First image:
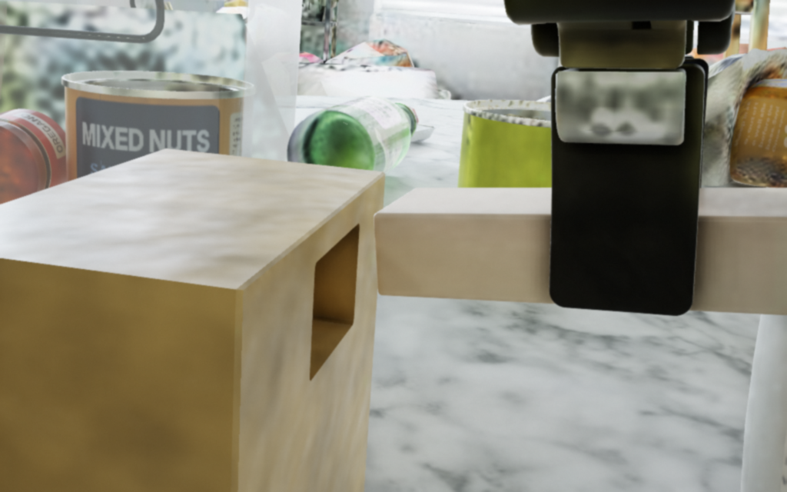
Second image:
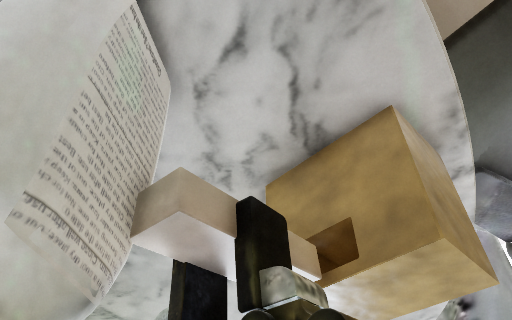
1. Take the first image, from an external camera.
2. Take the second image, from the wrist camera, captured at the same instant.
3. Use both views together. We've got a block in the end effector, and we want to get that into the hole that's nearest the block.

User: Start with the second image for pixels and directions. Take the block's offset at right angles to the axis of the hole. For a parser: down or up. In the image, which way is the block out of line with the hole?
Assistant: down

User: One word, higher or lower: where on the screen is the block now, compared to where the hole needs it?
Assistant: lower

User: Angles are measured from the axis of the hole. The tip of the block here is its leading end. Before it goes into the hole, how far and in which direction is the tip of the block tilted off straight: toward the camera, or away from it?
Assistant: 10° away from the camera

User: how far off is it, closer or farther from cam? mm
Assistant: farther, 3.2 mm
